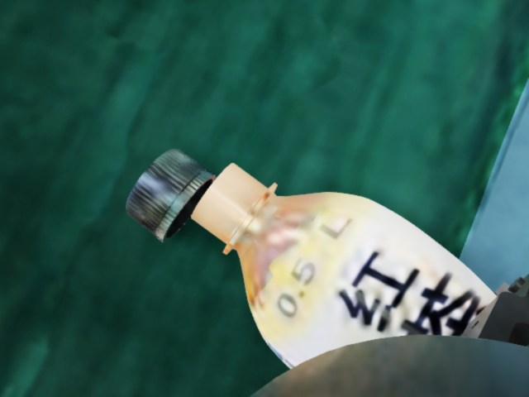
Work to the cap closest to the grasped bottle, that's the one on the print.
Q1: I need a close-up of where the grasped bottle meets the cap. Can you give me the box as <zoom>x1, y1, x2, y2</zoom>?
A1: <zoom>130, 70, 430, 370</zoom>
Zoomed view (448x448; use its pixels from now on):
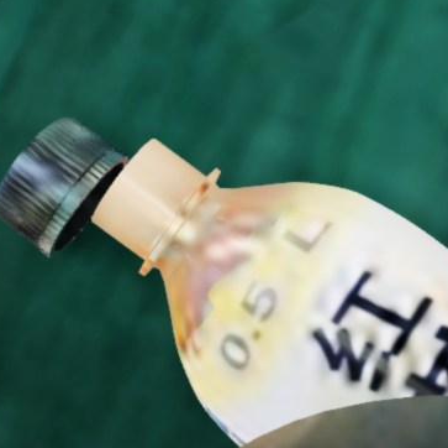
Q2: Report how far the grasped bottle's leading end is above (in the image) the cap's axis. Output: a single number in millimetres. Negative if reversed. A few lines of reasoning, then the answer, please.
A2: Leading end at [123, 179], cap at [89, 206]
Gap along the axis ≈ 2.9 mm
Pushed straight in, it lands at [113, 172]
Its miss has a component of 41.2 px up in the image
Scale that way ≈ 4.24 px/mm
Offset = 41.2 / 4.24 = 9.7 mm
Answer: 9.7
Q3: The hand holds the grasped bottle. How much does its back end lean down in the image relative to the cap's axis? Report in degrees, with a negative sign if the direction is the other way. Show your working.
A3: Leading end at [123, 179]
50 mm back along its center line: [294, 304]
If it were straight, that would be at [295, 303]
The difference has a component of 0.7 px down in the image
At about 4.25 px/mm, that's 0.7 / 4.25 = 0.2 mm
Its back end leans asin(0.2 / 50) = 0° that way
Answer: 0
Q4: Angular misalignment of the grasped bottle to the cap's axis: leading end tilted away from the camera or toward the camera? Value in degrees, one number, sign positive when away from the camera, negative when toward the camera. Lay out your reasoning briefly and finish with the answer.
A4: If it were straight, the grasped bottle would be seen about 82° from end-on
It's seen about 82° from end-on
Its back end leans 82 - 82 = 0°
Answer: 0
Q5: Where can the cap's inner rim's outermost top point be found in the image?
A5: [122, 161]
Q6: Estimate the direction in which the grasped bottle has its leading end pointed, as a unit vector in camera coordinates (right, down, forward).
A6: [-0.81, -0.59, 0.02]
